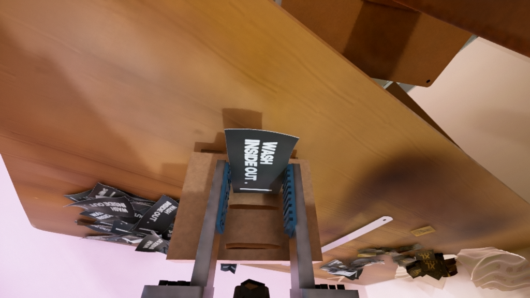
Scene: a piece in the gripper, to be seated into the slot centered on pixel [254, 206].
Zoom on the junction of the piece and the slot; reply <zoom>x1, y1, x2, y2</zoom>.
<zoom>190, 110, 330, 250</zoom>
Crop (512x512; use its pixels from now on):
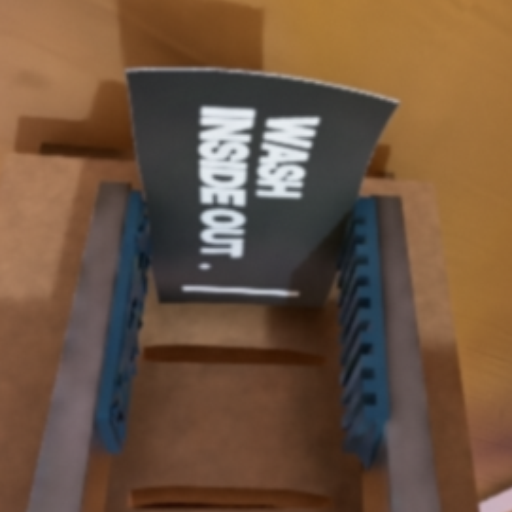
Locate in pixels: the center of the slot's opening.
(236, 354)
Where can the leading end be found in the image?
(241, 304)
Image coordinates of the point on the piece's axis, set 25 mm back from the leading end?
(245, 260)
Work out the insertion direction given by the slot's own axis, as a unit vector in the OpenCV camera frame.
[-0.13, 0.54, 0.83]
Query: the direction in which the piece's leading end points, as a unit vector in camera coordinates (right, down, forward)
[-0.07, 0.56, 0.83]
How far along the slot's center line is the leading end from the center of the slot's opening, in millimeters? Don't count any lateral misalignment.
2 mm
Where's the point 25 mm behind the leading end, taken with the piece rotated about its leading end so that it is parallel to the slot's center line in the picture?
(253, 261)
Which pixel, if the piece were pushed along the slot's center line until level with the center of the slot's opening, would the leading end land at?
(240, 307)
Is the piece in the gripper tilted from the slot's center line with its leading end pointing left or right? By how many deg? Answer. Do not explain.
4° right
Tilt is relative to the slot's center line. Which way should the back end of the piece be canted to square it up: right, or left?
It should be canted right.
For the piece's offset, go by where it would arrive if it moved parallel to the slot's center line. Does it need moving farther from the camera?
No.
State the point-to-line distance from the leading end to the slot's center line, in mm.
12
